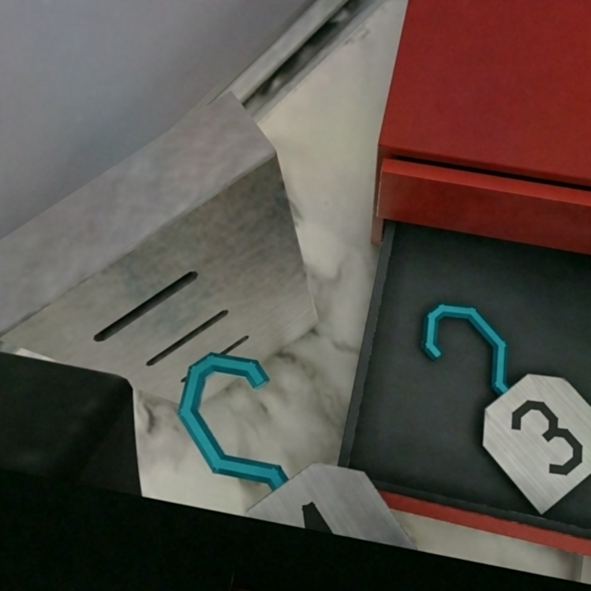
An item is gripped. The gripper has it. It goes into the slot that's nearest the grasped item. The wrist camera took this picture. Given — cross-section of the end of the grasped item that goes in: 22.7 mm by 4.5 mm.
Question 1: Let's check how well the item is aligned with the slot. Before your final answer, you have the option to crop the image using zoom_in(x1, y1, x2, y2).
zoom_in(100, 280, 400, 580)
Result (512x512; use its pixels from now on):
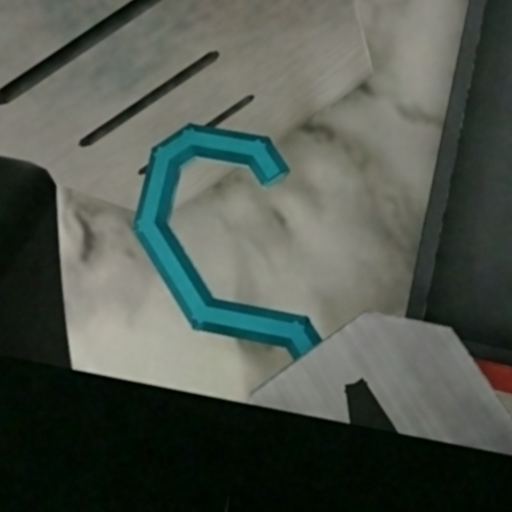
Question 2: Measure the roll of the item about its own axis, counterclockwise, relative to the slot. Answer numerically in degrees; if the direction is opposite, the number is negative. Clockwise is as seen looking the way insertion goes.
-2
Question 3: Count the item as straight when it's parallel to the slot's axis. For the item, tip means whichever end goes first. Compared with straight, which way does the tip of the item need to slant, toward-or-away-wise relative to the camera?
Toward the camera
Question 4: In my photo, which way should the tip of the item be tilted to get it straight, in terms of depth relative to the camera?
Toward the camera
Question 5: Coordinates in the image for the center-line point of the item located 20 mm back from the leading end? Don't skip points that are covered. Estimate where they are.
x=247, y=254
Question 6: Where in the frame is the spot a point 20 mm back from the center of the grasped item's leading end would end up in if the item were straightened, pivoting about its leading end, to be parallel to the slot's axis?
x=247, y=255
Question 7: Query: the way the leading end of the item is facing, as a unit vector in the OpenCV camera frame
[-0.56, -0.77, 0.30]
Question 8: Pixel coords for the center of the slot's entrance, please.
x=149, y=99
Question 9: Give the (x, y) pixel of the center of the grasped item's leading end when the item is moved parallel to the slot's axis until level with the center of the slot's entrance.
x=149, y=102
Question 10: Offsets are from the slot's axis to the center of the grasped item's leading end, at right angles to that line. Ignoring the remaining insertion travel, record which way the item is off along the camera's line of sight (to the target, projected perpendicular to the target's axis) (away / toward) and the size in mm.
Away, 1.6 mm
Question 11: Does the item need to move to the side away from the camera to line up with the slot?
No
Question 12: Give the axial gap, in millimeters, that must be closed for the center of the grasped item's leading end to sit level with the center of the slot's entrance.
5.9 mm
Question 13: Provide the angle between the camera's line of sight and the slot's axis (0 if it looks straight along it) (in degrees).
73
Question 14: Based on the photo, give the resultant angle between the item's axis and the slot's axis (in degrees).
3
